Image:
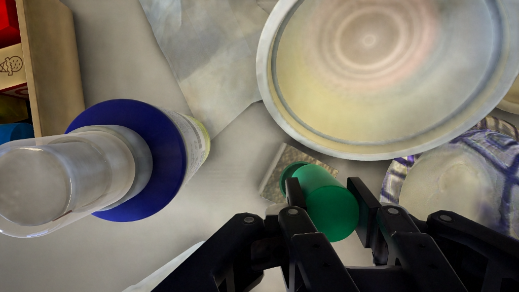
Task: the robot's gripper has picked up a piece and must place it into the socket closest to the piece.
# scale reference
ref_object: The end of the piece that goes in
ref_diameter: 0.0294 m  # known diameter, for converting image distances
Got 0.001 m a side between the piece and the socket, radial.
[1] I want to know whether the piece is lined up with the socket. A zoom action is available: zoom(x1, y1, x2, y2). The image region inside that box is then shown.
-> zoom(280, 120, 400, 240)
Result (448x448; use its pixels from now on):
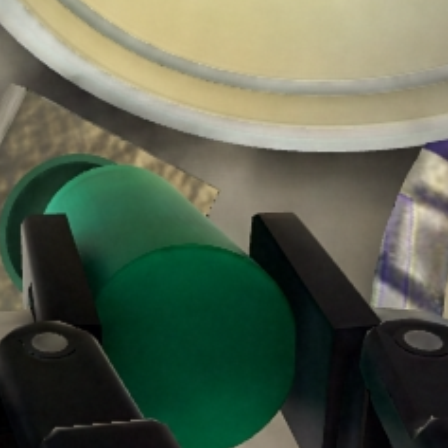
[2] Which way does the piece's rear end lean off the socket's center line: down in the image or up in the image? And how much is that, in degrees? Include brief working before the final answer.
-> Leading end at (116,242)
50 mm back along its center line: (175,330)
If it were straight, that would be at (209,309)
The difference has a component of 21.4 px down in the image
At about 7.03 px/mm, that's 21.4 / 7.03 = 3.0 mm
Its rear end leans asin(3.0 / 50) = 3° that way, so its leading end points up in the image
Answer: 3° down
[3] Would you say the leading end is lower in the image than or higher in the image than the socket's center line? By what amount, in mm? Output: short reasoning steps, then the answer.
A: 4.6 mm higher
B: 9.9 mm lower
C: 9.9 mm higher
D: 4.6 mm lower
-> Leading end at (116,242), socket at (77,234)
Gap along the axis ≈ 33.0 mm
Pushed straight in, it lands at (76,213)
Its miss has a component of 21.1 px up in the image
Scale that way ≈ 4.6 px/mm
Offset = 21.1 / 4.6 = 4.6 mm
Answer: A
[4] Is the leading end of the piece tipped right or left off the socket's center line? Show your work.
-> Leading end at (116,242)
50 mm back along its center line: (175,330)
If it were straight, that would be at (209,309)
The difference has a component of 33.3 px left
At about 6.91 px/mm, that's 33.3 / 6.91 = 4.8 mm
Its rear end leans asin(4.8 / 50) = 6° that way, so its leading end points right
Answer: right
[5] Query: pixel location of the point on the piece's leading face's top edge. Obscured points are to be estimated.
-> (118,163)
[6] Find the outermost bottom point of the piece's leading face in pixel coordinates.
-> (114,318)
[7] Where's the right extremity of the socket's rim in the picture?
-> (148,232)
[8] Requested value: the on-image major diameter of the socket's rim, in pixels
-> 145
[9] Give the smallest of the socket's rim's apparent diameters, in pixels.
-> 140
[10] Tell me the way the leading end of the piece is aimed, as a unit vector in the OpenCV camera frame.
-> [0.01, -0.12, 0.99]
